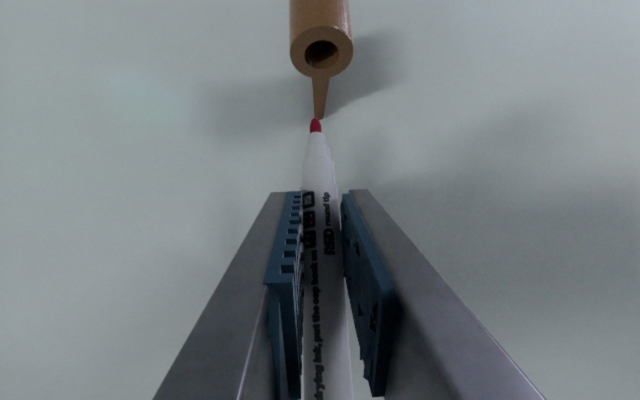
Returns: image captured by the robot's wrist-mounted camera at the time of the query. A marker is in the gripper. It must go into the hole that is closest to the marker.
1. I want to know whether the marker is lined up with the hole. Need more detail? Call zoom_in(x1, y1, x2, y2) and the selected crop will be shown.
zoom_in(200, 10, 430, 240)
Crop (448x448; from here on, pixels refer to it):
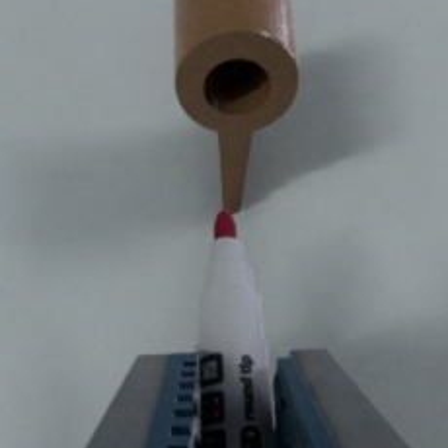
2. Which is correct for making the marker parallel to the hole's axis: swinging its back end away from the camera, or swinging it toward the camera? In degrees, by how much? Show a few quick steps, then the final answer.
If it were straight, the marker would be seen about 57° from end-on
It's seen about 54° from end-on
Its back end leans 57 - 54 = 3° toward the camera, so its leading end points away from the camera
=> away, 3°
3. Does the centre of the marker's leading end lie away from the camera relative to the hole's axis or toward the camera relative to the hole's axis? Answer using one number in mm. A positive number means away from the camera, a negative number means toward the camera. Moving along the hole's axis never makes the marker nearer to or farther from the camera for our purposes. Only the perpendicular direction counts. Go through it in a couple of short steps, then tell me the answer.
Leading end at x=224, y=211, hole at x=237, y=88
Gap along the axis ≈ 24.4 mm
Pushed straight in, it lands at x=219, y=102
Its miss has a component of 12.0 px away from the camera
Scale that way ≈ 4.19 px/mm
Offset = 12.0 / 4.19 = 2.9 mm
=> 2.9
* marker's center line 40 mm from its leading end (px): x=234, y=425
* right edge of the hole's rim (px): x=270, y=86
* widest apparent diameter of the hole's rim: 68 px
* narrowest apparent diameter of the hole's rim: 56 px
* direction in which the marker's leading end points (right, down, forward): [-0.05, -0.95, 0.30]
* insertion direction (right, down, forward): [-0.04, -0.97, 0.25]
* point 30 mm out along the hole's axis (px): x=244, y=228
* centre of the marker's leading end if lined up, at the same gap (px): x=243, y=200
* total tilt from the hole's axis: 3°
